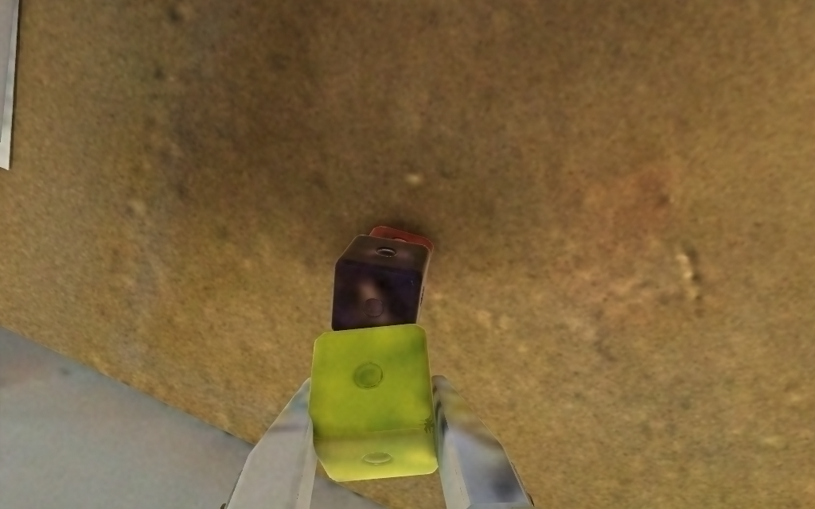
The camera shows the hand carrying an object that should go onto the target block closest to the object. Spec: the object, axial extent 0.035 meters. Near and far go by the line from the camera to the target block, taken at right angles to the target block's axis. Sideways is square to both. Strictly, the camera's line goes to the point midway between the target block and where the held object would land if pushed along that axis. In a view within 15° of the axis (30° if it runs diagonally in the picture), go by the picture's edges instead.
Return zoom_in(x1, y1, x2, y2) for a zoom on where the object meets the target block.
zoom_in(270, 169, 610, 509)
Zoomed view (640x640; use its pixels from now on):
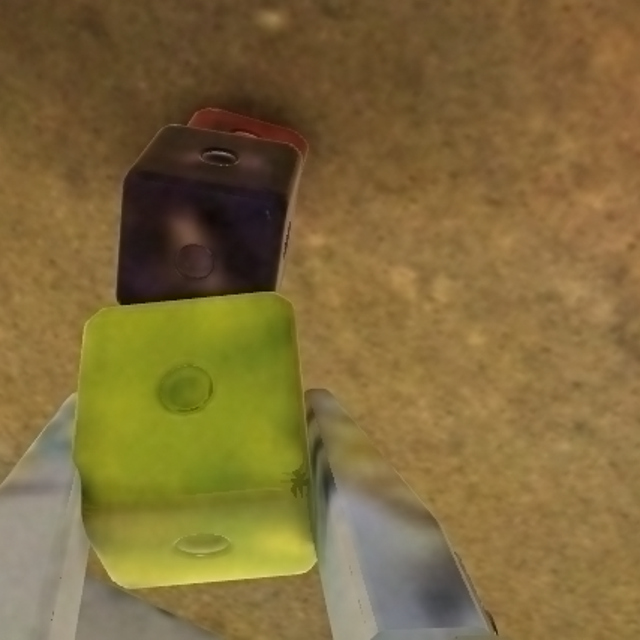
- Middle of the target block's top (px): x=194, y=262
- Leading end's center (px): x=201, y=348
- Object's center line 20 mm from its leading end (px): x=201, y=452
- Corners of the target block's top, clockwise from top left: x=122, y=177, x=282, y=205, x=263, y=343, x=114, y=315
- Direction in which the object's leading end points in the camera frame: [-0.05, -0.72, 0.70]
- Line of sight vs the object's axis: 58 degrees
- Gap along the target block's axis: 31.5 mm
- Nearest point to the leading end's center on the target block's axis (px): x=156, y=344
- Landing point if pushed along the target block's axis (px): x=233, y=266
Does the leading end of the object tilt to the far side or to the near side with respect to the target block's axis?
Near side
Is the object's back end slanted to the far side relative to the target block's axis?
Yes
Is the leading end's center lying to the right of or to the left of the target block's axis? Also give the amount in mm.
7.8 mm right
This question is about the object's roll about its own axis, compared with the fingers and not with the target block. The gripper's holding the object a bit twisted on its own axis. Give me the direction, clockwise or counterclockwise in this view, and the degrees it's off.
Counterclockwise, 9°
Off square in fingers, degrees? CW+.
-9°
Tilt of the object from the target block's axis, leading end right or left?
Left
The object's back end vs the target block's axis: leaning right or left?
Right
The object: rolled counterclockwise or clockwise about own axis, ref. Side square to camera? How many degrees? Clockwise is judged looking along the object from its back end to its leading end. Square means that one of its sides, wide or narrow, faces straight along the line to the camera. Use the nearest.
8 degrees counterclockwise
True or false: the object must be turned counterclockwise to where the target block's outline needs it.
False
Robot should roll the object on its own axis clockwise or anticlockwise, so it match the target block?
clockwise
